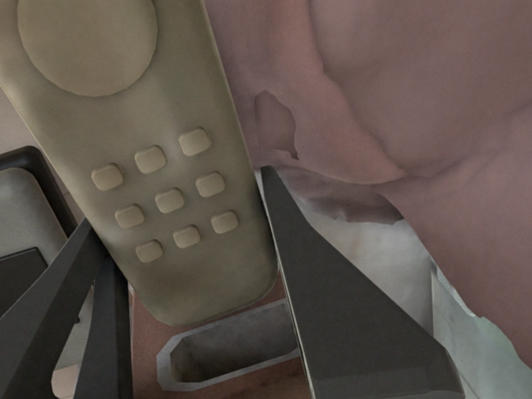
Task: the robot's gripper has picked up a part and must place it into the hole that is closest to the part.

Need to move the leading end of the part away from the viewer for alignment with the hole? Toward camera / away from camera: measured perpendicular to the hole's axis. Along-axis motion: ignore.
no
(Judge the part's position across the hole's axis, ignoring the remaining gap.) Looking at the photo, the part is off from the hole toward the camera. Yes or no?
No
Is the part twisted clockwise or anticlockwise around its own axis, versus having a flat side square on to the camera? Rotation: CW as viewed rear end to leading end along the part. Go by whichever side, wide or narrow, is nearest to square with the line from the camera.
clockwise
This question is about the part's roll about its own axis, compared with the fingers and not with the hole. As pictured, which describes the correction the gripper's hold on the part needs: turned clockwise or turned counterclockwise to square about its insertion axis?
It needs to be turned clockwise.
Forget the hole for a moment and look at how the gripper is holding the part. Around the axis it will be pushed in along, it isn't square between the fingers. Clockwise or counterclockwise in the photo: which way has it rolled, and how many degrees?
counterclockwise, 11 degrees
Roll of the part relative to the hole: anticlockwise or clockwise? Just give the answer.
anticlockwise
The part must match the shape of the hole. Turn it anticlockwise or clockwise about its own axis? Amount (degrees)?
clockwise, 2 degrees
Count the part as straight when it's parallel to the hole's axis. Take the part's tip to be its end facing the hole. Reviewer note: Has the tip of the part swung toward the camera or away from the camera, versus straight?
The tip has swung 5° away from the camera.
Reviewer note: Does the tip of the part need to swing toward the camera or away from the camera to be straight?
The tip needs to swing 5° toward the camera.
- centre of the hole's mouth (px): (237, 343)
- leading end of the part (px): (222, 303)
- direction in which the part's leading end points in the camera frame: [0.33, 0.71, 0.62]
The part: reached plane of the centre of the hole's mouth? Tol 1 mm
no
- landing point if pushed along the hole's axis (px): (229, 320)
